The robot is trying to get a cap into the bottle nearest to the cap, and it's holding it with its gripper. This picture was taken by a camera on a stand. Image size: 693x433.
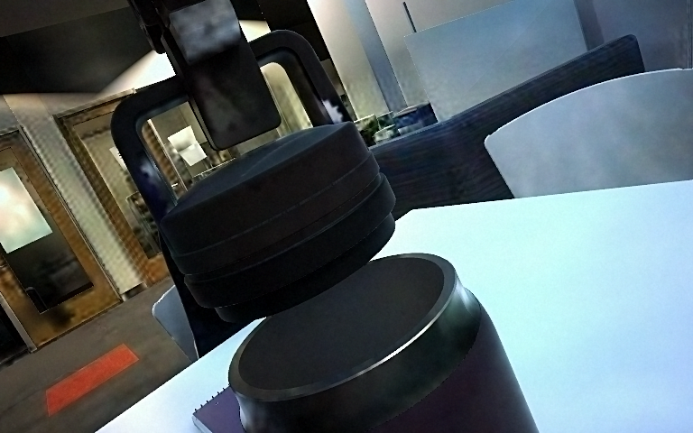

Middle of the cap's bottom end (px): (306, 263)
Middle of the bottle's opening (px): (339, 313)
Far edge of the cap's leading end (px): (297, 242)
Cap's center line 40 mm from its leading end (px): (252, 162)
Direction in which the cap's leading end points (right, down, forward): [0.44, 0.87, 0.23]
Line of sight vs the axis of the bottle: 67.6°
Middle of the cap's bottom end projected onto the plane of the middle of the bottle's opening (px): (322, 294)
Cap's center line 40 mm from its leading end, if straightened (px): (255, 161)
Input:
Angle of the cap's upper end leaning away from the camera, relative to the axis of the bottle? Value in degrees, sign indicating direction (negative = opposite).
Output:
-0.7
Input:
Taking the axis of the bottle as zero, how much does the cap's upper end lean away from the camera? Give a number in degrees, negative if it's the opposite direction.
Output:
-0.7
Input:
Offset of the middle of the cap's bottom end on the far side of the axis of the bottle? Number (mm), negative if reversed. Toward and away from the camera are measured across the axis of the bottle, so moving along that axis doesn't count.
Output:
23.4
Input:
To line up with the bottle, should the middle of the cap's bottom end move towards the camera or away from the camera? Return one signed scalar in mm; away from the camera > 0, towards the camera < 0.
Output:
-23.4
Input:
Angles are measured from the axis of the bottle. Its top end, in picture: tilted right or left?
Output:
left
